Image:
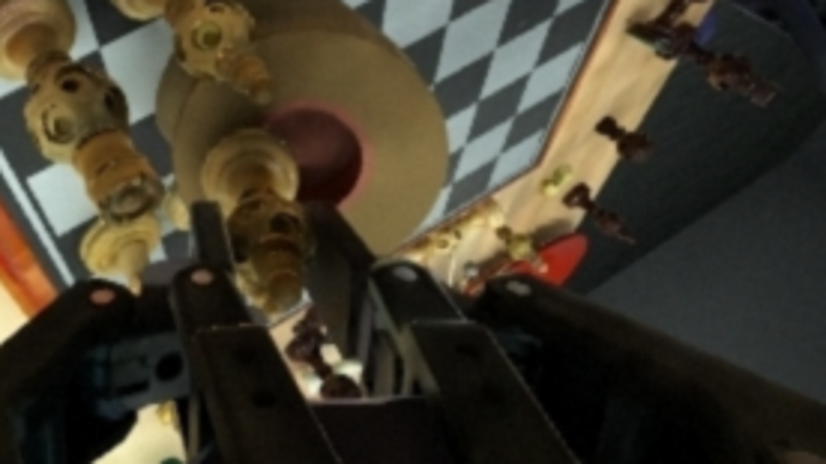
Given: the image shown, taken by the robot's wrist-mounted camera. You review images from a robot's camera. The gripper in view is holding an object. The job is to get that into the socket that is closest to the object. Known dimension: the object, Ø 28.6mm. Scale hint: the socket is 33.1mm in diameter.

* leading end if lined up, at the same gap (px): (305, 166)
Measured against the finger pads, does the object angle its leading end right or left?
right
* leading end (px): (248, 171)
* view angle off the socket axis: 23°
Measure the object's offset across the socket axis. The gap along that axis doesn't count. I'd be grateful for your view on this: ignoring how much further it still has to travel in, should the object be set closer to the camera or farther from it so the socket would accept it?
closer
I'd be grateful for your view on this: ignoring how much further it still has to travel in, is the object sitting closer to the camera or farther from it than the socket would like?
farther
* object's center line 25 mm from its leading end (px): (260, 206)
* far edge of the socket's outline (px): (303, 212)
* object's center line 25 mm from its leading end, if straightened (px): (244, 210)
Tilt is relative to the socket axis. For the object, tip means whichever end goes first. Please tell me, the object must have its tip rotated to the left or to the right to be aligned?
To the right.
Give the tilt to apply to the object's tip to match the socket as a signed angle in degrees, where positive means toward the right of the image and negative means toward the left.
+9°
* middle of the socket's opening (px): (304, 162)
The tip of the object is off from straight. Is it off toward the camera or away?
away
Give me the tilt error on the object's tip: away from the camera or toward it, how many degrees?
Away from the camera, 3°
